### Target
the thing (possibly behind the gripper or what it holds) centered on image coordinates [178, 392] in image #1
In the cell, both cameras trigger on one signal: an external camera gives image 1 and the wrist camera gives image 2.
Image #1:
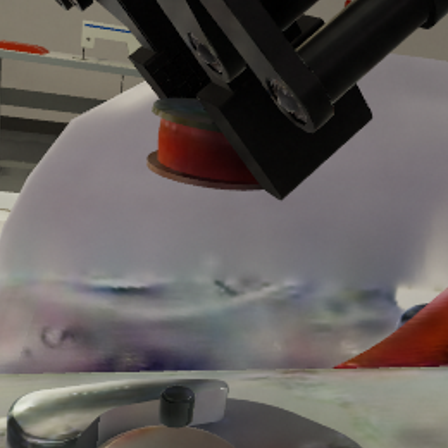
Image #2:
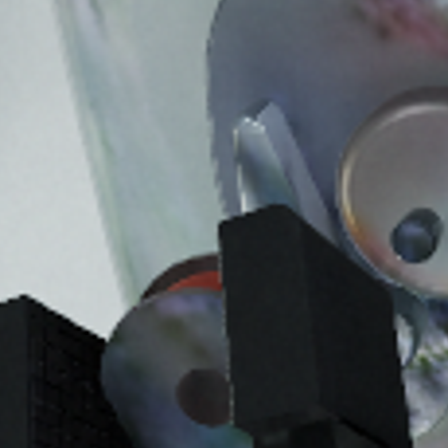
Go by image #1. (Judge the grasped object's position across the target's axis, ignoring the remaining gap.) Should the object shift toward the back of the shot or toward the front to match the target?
Toward the front
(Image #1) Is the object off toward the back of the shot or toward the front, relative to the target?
Toward the back
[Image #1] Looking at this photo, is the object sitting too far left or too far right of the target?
It's sitting too far right.
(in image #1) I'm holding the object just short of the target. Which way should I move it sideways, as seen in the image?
Left.
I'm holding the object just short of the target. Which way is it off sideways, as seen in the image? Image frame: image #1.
Right.
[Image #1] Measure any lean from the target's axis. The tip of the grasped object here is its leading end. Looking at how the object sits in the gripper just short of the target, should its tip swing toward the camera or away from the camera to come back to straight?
Its tip should swing 4° toward the camera.
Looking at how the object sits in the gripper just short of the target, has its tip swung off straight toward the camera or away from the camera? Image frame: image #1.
Its tip has swung 4° away from the camera.
